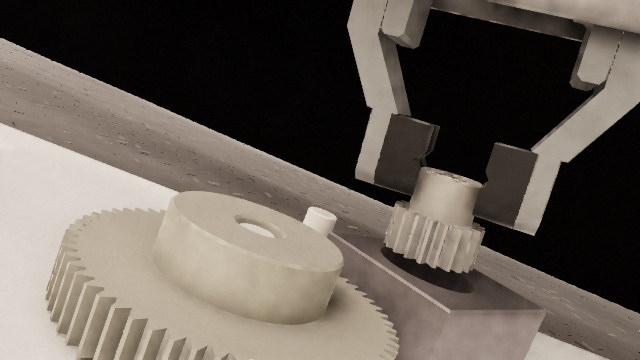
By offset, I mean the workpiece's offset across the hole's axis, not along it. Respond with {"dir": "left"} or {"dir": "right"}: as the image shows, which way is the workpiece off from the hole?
{"dir": "left"}
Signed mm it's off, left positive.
1.2 mm
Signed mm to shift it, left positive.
-1.2 mm
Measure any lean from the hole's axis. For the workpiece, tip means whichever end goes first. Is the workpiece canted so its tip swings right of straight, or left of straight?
Right
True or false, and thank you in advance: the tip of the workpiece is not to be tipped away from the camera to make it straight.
True
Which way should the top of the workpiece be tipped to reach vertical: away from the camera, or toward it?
away
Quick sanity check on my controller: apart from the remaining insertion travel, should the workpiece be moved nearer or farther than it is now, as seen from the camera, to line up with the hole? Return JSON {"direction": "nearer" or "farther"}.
{"direction": "nearer"}
